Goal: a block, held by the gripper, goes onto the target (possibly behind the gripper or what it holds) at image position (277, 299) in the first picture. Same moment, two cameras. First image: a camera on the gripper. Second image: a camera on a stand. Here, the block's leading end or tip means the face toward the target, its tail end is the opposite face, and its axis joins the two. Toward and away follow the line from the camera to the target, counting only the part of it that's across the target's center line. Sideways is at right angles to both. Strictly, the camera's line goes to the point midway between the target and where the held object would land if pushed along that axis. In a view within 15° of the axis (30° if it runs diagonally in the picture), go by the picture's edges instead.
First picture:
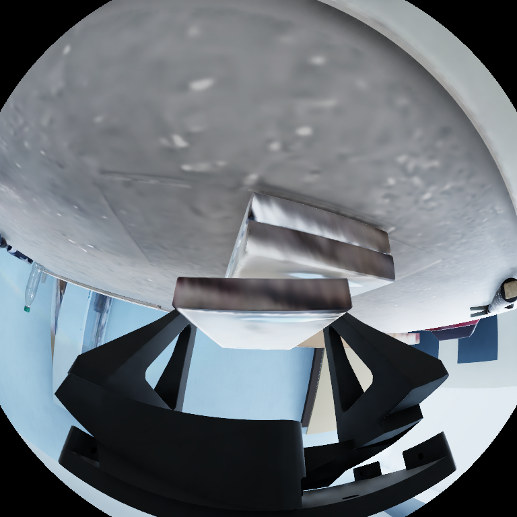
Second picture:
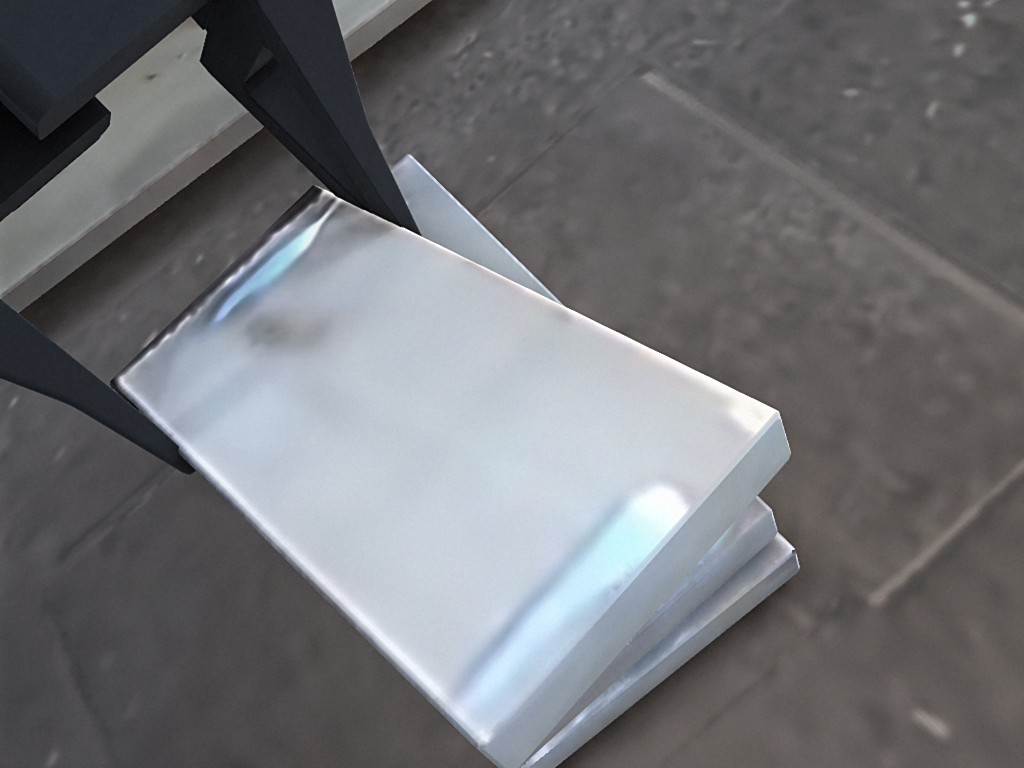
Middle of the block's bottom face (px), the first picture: [258, 320]
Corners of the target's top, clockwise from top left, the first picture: [240, 248], [396, 282], [289, 314], [220, 303]
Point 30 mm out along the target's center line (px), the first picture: [273, 339]
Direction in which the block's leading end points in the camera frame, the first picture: [0.02, -0.86, 0.52]
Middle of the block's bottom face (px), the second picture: [405, 428]
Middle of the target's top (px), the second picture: [442, 401]
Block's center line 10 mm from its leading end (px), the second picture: [385, 402]
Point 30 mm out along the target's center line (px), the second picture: [392, 343]
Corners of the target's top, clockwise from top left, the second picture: [200, 320], [409, 150], [780, 515], [492, 763]
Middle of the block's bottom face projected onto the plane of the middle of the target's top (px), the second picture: [434, 457]
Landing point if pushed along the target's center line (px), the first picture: [260, 299]
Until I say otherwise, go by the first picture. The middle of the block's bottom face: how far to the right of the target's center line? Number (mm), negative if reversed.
-12.6
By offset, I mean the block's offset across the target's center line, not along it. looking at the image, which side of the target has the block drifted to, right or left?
left
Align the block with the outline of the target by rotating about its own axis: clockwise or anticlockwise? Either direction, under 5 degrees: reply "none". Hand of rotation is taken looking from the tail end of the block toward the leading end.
Clockwise
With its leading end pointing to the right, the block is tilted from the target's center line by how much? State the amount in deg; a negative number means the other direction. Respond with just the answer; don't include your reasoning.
-6
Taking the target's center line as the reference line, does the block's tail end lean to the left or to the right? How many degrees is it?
Right, 6 degrees
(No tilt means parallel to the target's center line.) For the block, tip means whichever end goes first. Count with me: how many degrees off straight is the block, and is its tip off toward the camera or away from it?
9 degrees, away from the camera.
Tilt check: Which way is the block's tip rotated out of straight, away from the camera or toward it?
The tip is rotated 9° away from the camera.
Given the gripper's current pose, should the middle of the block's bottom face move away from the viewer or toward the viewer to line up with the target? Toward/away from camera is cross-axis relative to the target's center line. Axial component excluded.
Toward
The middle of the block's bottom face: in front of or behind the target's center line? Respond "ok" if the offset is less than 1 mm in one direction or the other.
Behind
